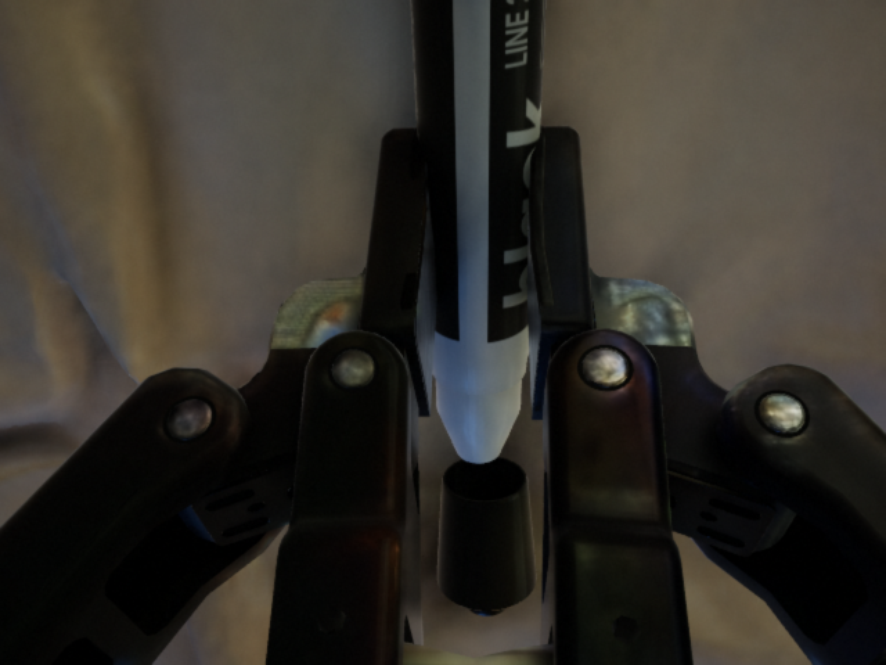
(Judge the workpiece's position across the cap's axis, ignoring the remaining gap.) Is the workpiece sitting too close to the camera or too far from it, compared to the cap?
Too close
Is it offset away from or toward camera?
Toward
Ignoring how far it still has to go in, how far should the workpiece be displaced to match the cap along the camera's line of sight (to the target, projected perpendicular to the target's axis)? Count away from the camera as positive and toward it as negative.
+2.8 mm
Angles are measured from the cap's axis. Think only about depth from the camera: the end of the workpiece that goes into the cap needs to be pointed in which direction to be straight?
Toward the camera
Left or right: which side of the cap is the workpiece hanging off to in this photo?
left
